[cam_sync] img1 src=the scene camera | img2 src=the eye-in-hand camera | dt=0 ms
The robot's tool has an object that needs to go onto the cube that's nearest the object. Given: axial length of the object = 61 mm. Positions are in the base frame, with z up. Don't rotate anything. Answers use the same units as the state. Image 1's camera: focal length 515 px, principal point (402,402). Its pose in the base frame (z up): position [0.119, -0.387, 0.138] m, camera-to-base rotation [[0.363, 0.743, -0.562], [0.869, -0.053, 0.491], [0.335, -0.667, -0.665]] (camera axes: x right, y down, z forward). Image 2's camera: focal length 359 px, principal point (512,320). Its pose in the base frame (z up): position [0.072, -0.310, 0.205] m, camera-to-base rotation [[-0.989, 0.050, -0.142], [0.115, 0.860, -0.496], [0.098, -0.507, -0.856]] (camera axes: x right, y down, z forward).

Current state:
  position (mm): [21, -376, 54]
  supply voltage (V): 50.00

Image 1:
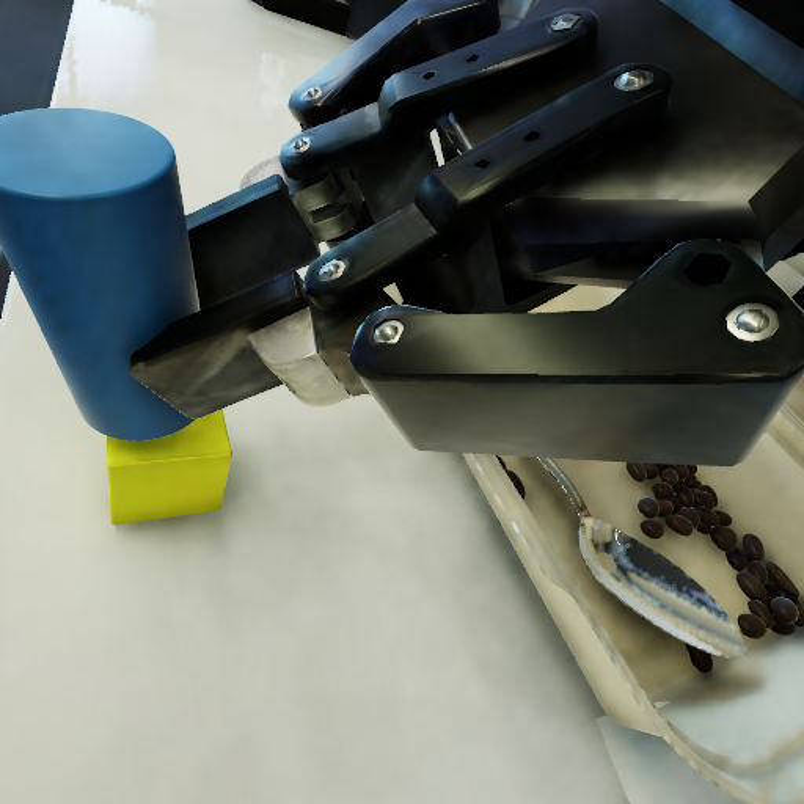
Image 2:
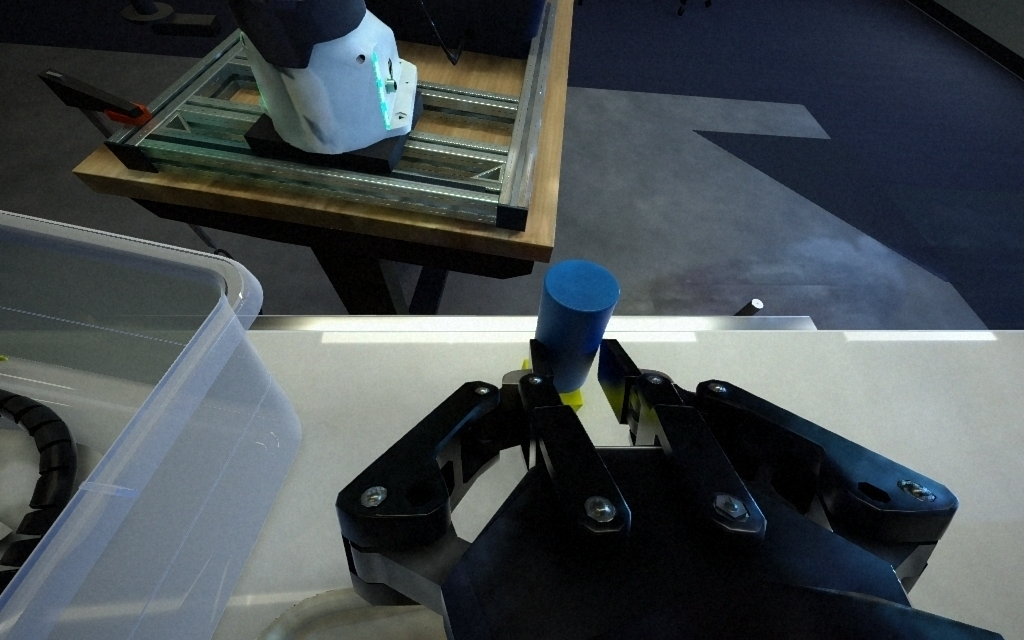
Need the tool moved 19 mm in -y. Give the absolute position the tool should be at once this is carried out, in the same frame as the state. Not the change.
[21, -395, 54]
